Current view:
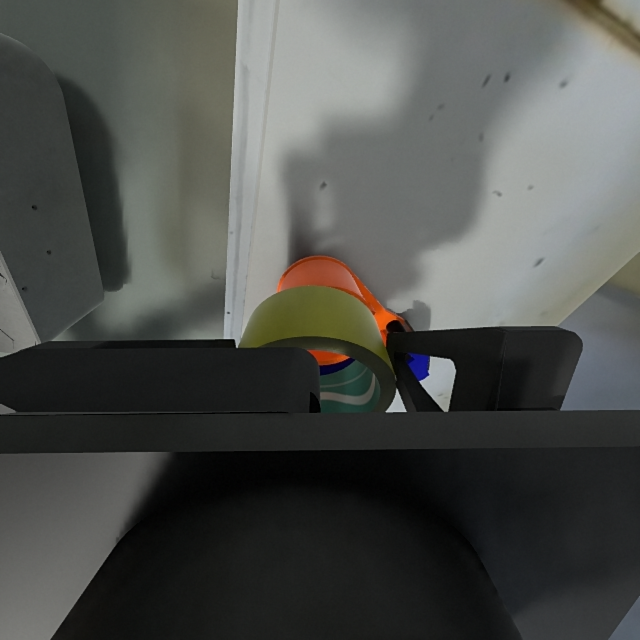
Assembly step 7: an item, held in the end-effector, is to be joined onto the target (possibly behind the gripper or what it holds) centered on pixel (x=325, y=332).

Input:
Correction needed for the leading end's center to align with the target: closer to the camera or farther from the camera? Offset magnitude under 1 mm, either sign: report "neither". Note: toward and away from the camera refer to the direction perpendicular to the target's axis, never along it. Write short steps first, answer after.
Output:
Leading end at (312, 342), target at (325, 332)
Gap along the axis ≈ 7.4 mm
Pushed straight on, it lands at (312, 336)
Its miss has a component of 1.7 px farther from the camera
Scale that way ≈ 1.02 px/mm
Offset = 1.7 / 1.02 = 1.7 mm
Answer: closer

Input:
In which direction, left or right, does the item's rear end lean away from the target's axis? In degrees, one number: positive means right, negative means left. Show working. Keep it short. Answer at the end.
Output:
Leading end at (312, 342)
10 mm back along its center line: (312, 352)
If it were straight, that would be at (313, 352)
The difference has a component of 1.4 px left
At about 1.45 px/mm, that's 1.4 / 1.45 = 1.0 mm
Its rear end leans asin(1.0 / 10) = 6° that way, so its leading end points right
Answer: -6

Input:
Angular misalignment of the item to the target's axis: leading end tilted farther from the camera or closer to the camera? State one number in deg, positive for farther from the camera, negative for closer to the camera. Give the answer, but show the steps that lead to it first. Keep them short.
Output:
If it were straight, the item would be seen about 42° from end-on
It's seen about 43° from end-on
Its rear end leans 43 - 42 = 1° farther from the camera, so its leading end points closer to the camera
Answer: -1

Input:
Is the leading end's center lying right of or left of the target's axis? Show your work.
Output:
Leading end at (312, 342), target at (325, 332)
Gap along the axis ≈ 7.4 mm
Pushed straight on, it lands at (312, 336)
Its miss has a component of 13.7 px left
Scale that way ≈ 1.33 px/mm
Offset = 13.7 / 1.33 = 10.3 mm
Answer: left

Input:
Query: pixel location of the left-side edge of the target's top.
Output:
(276, 340)

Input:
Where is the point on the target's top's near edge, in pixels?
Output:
(319, 288)

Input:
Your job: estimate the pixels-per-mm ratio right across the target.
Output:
1.3

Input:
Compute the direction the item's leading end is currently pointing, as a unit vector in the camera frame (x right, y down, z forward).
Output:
[-0.01, -0.61, 0.79]

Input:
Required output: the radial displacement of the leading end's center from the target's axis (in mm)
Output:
10.4 mm
